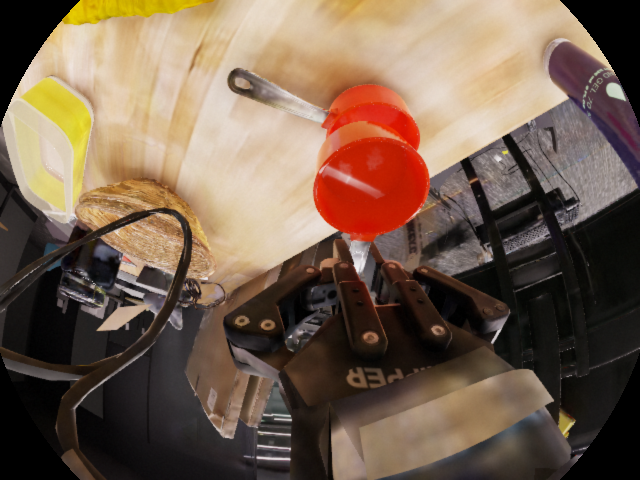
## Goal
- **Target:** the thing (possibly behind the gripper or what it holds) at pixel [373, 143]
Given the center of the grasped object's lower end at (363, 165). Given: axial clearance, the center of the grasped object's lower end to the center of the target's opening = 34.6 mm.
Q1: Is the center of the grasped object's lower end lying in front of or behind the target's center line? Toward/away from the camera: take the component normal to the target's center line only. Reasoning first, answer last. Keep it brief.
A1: Leading end at (363, 165), target at (373, 143)
Gap along the axis ≈ 34.6 mm
Pushed straight in, it lands at (359, 133)
Its miss has a component of 12.1 px toward the viewer
Scale that way ≈ 1.05 px/mm
Offset = 12.1 / 1.05 = 11.5 mm
Answer: in front

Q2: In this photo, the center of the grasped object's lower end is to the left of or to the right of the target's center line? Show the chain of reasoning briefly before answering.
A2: Leading end at (363, 165), target at (373, 143)
Gap along the axis ≈ 34.6 mm
Pushed straight in, it lands at (359, 133)
Its miss has a component of 11.7 px to the left
Scale that way ≈ 1.34 px/mm
Offset = 11.7 / 1.34 = 8.7 mm
Answer: left

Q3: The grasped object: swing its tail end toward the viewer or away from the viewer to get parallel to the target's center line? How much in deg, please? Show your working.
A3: Leading end at (363, 165)
30 mm back along its center line: (373, 191)
If it were straight, that would be at (367, 202)
The difference has a component of 8.9 px toward the viewer
At about 1.16 px/mm, that's 8.9 / 1.16 = 7.7 mm
Its tail end leans asin(7.7 / 30) = 15° that way, so its leading end points away from the viewer
Answer: away, 15°

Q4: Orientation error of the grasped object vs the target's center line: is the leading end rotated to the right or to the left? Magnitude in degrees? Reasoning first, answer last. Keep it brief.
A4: Leading end at (363, 165)
30 mm back along its center line: (373, 191)
If it were straight, that would be at (367, 202)
The difference has a component of 7.2 px to the right
At about 1.85 px/mm, that's 7.2 / 1.85 = 3.9 mm
Its tail end leans asin(3.9 / 30) = 7° that way, so its leading end points to the left
Answer: left, 7°
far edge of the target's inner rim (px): (377, 174)
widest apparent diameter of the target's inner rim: 89 px
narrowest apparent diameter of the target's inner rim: 70 px
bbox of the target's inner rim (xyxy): [328, 104, 417, 174]
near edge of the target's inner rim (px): (367, 104)
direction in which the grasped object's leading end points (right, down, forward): [-0.02, -0.71, 0.70]
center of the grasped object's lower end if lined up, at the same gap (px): (379, 176)
